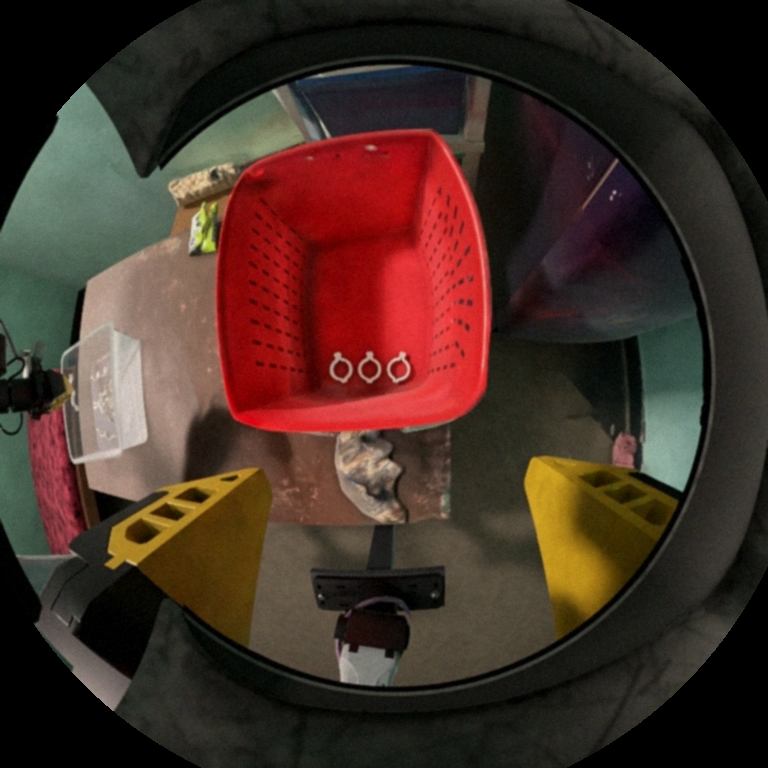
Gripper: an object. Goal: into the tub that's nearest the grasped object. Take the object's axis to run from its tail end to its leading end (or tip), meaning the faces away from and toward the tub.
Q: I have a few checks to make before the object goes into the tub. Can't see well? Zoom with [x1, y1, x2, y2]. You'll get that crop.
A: [0, 260, 250, 510]
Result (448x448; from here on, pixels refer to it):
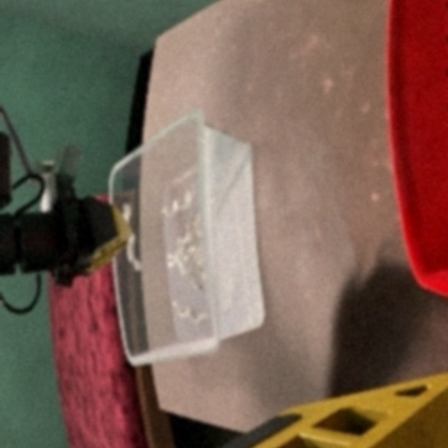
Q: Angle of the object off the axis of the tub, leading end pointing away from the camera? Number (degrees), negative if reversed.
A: -3
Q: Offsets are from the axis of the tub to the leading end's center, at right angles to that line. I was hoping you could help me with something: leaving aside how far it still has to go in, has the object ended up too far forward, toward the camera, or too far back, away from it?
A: back
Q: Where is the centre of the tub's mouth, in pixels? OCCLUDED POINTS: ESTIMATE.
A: x=151, y=246
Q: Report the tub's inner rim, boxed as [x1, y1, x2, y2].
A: [111, 111, 218, 359]
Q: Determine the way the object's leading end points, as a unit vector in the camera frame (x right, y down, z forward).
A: [0.10, -0.02, 0.99]
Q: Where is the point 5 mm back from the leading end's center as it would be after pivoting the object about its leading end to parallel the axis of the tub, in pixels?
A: x=129, y=238
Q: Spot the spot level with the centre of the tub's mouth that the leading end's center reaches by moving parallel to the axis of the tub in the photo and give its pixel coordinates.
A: x=137, y=238
